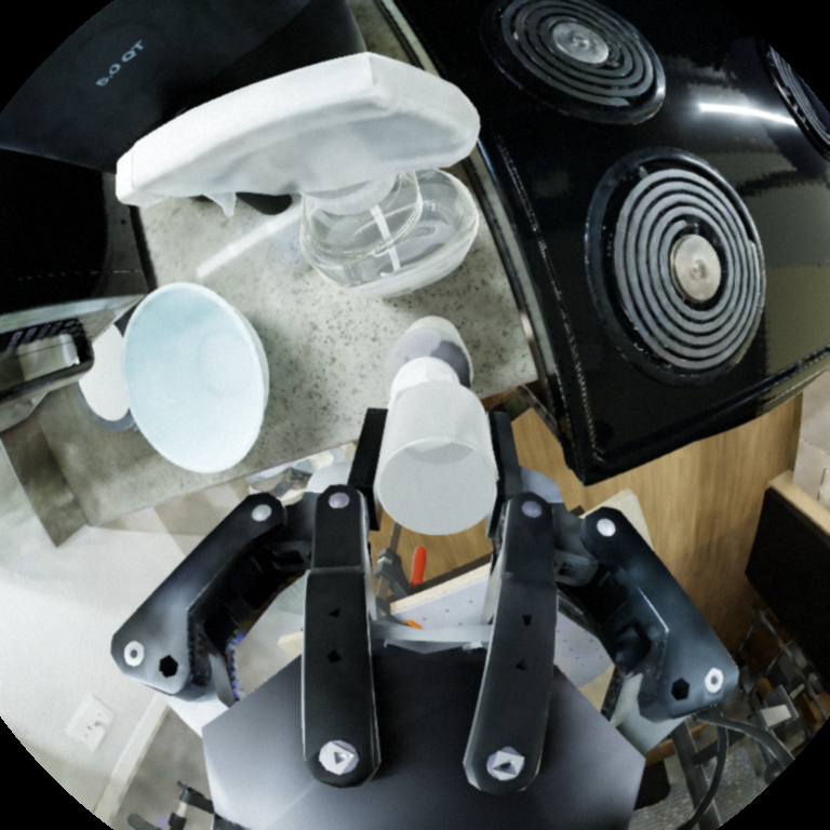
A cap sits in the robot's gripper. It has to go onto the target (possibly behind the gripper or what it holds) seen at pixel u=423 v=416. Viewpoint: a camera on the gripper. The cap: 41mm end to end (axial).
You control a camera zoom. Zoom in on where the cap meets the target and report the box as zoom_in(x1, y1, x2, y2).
zoom_in(360, 340, 560, 540)
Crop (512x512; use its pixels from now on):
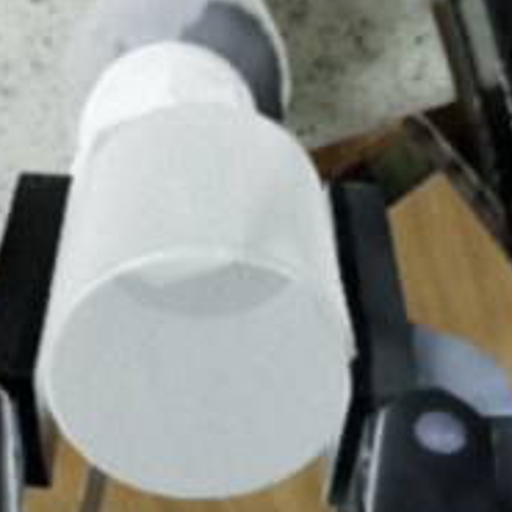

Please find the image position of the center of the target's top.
(162, 195)

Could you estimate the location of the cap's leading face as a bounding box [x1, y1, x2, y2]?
[78, 101, 324, 323]

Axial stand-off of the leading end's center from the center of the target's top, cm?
0.4 cm

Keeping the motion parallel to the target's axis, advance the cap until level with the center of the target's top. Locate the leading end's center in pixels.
(201, 208)

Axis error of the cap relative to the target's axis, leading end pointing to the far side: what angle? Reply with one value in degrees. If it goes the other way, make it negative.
-5

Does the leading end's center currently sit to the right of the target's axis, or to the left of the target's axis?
Right

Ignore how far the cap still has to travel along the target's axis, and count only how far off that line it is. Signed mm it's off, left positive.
-6 mm

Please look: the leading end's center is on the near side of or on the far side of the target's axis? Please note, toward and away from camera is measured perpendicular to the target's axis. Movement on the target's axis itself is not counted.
Far side
